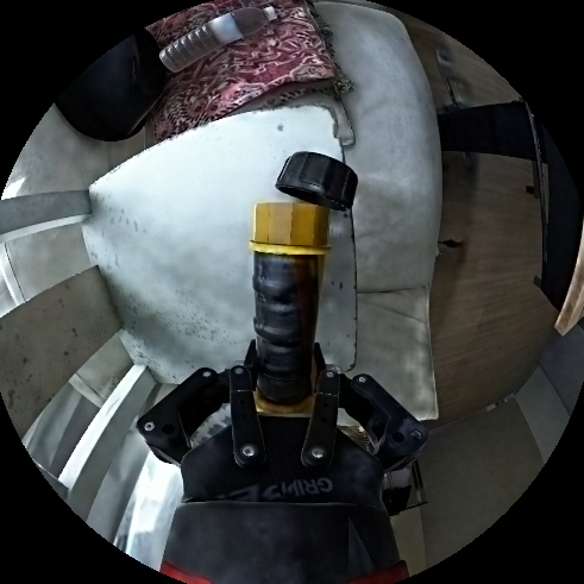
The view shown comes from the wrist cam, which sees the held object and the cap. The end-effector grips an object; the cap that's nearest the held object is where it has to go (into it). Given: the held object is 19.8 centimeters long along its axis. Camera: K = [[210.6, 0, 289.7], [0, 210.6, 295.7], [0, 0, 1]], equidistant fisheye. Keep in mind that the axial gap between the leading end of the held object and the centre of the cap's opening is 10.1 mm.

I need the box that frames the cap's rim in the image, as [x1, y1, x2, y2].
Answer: [278, 186, 346, 211]
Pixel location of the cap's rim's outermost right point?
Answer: (346, 211)
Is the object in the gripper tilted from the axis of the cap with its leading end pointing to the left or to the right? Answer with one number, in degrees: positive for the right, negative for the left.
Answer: -14.5
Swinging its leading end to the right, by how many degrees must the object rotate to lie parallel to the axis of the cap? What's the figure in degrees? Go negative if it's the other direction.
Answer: 14.5
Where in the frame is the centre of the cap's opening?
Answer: (312, 199)
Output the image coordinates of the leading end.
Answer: (292, 206)
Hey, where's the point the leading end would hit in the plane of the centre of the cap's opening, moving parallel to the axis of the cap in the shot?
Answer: (298, 191)
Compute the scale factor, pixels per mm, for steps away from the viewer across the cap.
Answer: 0.2
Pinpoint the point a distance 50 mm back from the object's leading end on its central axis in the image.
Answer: (288, 286)
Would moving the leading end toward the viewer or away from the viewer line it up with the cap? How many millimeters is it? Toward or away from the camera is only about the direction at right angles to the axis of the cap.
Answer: Hard to tell from this view: somewhere between 5 mm away and 29 mm away. I'd look again from closer, or from another side.
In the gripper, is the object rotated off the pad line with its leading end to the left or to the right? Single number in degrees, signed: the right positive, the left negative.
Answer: 0.3
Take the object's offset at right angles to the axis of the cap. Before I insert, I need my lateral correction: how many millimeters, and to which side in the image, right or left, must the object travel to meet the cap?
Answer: 10 mm, right
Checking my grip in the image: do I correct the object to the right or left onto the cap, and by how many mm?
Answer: Right, 10 mm
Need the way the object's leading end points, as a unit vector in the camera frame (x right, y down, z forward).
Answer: [0.06, -0.94, -0.33]
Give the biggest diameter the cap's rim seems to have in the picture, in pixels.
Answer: 72 px
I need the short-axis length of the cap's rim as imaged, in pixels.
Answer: 10 px
